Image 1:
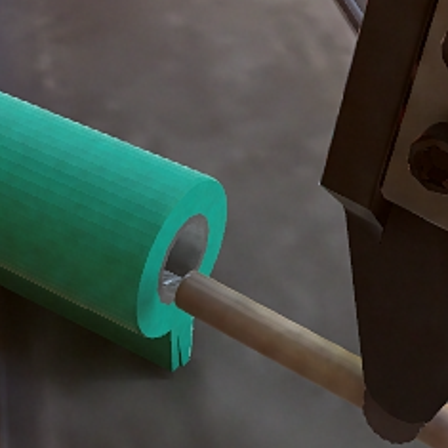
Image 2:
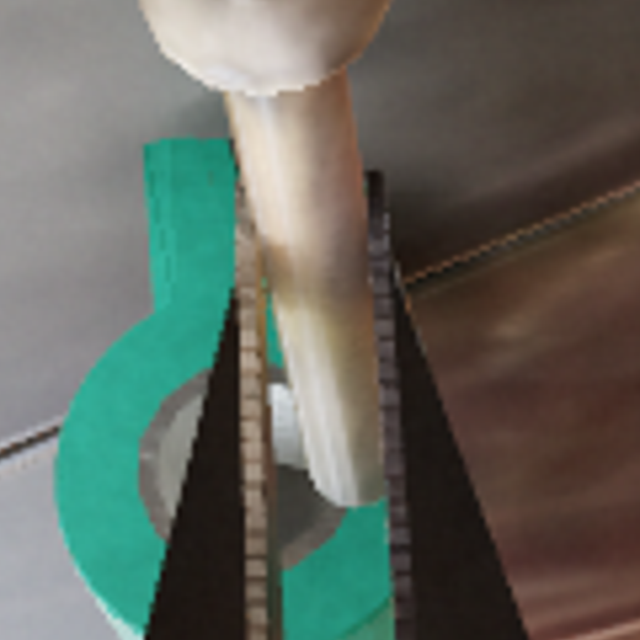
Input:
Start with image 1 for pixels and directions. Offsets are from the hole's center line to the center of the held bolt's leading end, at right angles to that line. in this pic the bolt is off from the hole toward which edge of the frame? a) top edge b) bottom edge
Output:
b

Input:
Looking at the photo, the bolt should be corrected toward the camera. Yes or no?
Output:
No

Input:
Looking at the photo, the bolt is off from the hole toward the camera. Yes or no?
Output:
Yes

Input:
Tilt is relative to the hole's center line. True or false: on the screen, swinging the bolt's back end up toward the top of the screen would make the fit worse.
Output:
False

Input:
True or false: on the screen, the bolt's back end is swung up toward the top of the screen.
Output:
False
